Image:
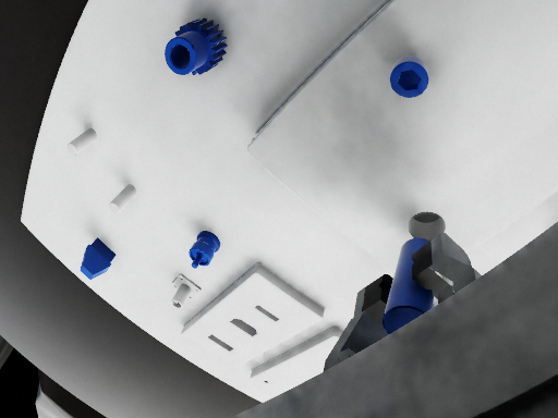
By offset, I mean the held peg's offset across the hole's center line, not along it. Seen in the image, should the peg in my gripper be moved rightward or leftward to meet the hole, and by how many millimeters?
Rightward, 4 mm
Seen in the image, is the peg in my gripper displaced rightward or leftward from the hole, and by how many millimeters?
Leftward, 4 mm
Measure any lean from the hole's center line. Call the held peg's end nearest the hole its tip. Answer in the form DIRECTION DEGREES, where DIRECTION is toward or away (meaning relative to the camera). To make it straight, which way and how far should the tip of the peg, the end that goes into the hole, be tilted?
toward 13
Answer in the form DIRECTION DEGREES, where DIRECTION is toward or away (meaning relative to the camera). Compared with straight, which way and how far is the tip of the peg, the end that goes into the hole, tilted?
away 13
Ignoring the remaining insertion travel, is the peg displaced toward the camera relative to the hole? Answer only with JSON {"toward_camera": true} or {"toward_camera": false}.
{"toward_camera": false}
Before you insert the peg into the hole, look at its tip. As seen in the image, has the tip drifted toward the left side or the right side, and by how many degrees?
The right side, 5 degrees
